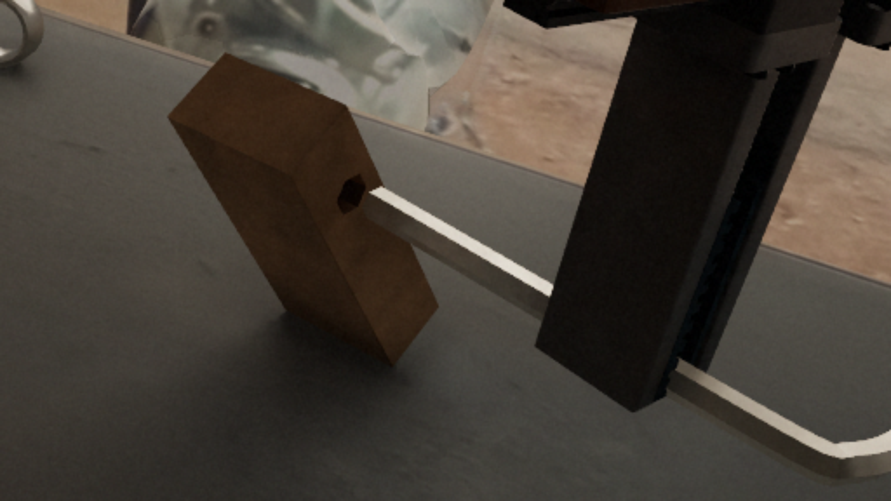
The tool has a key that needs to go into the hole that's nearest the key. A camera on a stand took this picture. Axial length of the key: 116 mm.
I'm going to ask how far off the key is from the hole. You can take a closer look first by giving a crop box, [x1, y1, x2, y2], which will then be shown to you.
[280, 130, 480, 330]
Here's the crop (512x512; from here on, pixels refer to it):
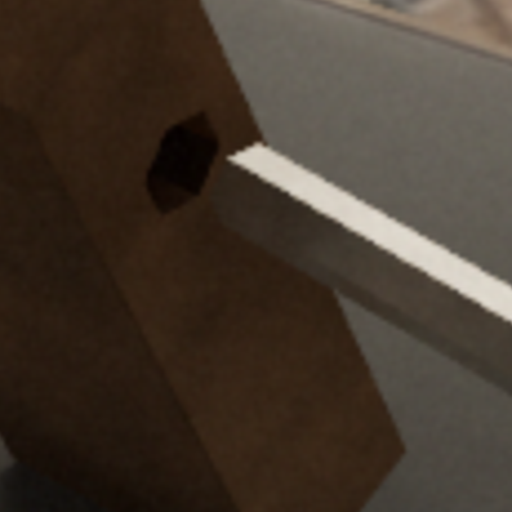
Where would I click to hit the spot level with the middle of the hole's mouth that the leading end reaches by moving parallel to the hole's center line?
[187, 158]
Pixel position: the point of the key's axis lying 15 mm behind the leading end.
[375, 263]
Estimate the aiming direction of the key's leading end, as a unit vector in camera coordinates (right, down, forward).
[-0.73, -0.43, 0.52]
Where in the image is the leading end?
[240, 183]
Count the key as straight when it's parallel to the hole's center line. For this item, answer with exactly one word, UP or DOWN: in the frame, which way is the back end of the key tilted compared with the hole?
DOWN
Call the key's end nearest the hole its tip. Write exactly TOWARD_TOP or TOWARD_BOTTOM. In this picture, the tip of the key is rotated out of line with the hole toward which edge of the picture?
TOWARD_TOP
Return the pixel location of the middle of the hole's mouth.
[182, 163]
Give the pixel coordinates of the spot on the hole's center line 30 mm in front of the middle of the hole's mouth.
[473, 300]
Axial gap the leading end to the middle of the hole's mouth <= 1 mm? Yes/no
No
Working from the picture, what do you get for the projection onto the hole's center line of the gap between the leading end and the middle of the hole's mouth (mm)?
5.7
